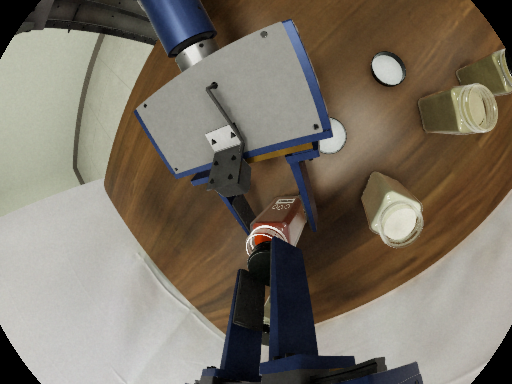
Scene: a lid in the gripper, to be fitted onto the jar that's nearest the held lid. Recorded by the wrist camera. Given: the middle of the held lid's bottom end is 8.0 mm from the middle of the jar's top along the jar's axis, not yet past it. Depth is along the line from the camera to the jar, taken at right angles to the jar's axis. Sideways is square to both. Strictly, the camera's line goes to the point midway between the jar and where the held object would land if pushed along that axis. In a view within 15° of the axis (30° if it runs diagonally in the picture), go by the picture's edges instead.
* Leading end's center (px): x=274, y=261
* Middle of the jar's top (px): x=263, y=250
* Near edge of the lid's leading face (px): x=285, y=244
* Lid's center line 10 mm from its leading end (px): x=270, y=268
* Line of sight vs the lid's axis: 41 degrees
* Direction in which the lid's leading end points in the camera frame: [0.35, -0.31, 0.88]
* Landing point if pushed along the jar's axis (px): x=277, y=255
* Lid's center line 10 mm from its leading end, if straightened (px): x=270, y=267

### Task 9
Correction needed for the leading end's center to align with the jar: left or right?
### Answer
Left

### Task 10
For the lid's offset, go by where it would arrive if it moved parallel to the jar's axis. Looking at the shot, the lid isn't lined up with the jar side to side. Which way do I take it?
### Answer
Left
